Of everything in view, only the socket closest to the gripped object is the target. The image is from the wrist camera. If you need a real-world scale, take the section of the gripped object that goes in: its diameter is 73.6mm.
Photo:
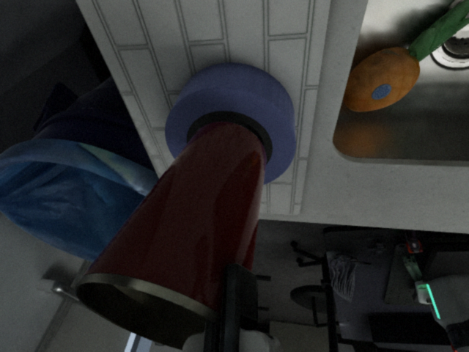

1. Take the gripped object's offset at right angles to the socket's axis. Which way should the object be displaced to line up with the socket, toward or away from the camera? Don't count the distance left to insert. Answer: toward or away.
away

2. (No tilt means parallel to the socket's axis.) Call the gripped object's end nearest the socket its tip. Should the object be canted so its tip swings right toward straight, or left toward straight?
Left

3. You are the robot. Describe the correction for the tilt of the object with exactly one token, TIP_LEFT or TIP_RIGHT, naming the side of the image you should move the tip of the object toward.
TIP_LEFT

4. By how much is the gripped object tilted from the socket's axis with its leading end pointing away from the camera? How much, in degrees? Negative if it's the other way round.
4

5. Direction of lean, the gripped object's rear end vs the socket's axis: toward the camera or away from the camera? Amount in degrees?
toward, 4 degrees
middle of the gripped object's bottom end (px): (228, 154)
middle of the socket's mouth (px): (228, 148)
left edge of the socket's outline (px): (194, 140)
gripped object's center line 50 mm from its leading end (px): (211, 194)
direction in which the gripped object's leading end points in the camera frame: [0.24, -0.66, 0.71]
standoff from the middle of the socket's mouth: 0.031 m
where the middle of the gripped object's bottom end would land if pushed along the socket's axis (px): (233, 133)
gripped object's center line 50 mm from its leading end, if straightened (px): (218, 199)
